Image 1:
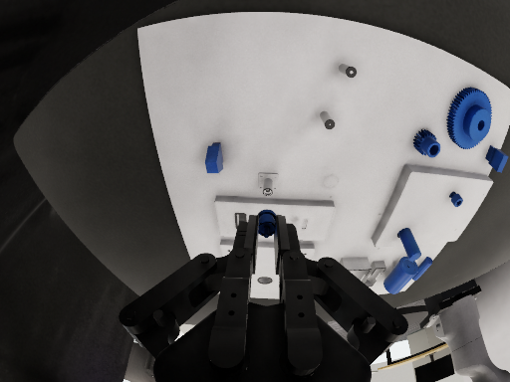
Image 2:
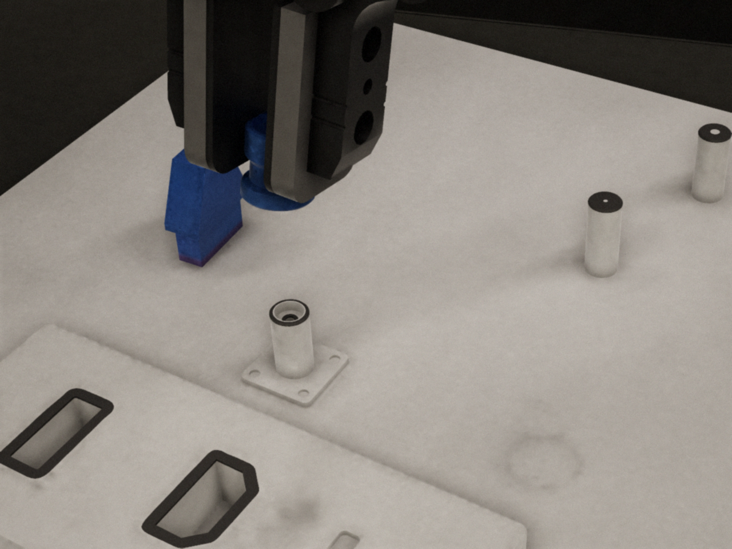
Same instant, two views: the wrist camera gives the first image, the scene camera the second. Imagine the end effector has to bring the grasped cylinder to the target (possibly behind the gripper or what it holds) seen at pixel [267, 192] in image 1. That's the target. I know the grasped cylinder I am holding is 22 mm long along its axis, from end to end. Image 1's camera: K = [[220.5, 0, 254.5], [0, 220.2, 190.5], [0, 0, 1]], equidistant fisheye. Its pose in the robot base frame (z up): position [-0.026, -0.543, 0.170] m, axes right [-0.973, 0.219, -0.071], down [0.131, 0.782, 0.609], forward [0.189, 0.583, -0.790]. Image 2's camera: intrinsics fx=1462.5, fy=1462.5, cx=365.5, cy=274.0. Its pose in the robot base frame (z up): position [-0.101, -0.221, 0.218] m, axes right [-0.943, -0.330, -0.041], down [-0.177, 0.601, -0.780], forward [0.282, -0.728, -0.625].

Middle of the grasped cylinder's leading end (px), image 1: (266, 217)
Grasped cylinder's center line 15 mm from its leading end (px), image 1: (266, 229)
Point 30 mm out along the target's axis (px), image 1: (266, 217)
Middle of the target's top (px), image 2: (288, 311)
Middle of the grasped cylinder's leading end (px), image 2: (277, 195)
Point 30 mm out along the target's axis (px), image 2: (277, 193)
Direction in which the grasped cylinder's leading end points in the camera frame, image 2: [-0.07, 0.86, 0.51]
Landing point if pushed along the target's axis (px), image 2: (288, 311)
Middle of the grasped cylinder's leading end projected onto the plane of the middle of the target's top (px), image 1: (267, 192)

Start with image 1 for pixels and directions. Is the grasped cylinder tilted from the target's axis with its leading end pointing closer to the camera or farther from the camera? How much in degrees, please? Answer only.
10 deg farther

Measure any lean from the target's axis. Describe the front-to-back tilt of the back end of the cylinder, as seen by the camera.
Leaning toward the camera

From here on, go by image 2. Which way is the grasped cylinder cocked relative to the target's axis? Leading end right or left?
Left
